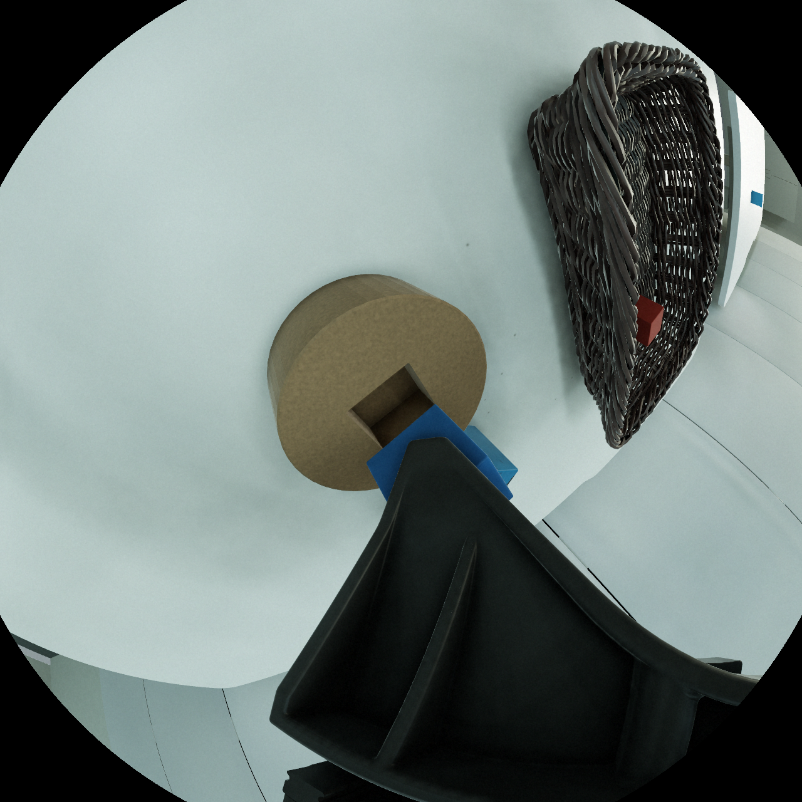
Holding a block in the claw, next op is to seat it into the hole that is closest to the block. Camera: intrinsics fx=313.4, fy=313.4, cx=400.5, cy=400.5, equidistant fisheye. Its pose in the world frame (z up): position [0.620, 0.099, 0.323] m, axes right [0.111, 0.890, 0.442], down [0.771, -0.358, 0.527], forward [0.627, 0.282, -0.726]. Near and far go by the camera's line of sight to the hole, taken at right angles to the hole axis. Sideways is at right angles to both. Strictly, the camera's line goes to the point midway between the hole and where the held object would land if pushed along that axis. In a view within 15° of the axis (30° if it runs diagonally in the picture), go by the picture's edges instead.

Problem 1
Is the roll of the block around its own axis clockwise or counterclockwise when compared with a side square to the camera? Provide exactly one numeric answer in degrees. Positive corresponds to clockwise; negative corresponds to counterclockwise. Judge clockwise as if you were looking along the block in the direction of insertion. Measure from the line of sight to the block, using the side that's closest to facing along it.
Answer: -5
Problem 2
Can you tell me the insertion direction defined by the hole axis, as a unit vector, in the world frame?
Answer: [0.00, 0.00, -1.00]
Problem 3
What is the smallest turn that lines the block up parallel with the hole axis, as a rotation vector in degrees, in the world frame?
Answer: [-2, 5, 0]
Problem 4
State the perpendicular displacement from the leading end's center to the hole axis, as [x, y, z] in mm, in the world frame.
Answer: [-0.1, 2.8, 0.0]
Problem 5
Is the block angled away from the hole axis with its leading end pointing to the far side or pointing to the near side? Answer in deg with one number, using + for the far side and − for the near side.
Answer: 5
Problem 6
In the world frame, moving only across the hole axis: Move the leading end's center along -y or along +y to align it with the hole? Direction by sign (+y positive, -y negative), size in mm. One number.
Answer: 2.8
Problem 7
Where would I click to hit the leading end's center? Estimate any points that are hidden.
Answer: [421, 454]
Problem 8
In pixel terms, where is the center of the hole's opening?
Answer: [395, 410]
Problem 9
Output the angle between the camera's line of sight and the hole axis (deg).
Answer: 44
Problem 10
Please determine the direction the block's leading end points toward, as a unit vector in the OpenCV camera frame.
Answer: [-0.41, -0.47, 0.78]
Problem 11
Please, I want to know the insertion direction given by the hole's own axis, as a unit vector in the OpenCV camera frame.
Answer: [-0.44, -0.53, 0.73]
